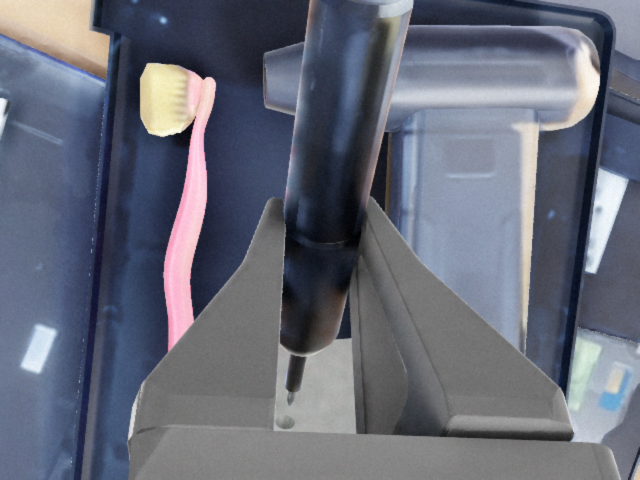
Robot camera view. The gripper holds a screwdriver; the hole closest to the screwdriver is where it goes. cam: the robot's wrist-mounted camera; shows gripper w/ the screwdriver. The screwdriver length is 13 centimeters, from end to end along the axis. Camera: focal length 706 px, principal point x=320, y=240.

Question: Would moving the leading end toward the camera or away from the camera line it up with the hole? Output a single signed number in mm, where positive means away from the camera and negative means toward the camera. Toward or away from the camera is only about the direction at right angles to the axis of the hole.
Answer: -2
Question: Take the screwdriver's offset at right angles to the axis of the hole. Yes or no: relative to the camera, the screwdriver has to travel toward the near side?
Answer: Yes
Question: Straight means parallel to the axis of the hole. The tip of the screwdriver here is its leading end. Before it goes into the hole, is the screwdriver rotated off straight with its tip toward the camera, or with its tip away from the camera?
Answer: It's rotated with its tip away from the camera.
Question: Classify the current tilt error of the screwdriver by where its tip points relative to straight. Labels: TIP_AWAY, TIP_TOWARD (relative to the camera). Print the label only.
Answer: TIP_AWAY
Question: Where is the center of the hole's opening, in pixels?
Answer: x=285, y=422
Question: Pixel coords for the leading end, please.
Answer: x=289, y=404
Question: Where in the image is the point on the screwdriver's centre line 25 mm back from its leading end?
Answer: x=298, y=353
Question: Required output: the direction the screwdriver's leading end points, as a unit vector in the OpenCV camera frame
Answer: [-0.13, 0.72, 0.68]
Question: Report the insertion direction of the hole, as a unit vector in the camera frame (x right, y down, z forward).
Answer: [-0.15, 0.86, 0.48]
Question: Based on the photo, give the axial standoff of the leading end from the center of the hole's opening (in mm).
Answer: 5 mm
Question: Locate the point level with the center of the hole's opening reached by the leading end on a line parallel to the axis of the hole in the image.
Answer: x=287, y=417
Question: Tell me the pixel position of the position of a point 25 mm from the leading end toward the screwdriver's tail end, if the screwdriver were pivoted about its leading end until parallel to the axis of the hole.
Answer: x=301, y=338
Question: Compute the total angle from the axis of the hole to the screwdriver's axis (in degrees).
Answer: 14°
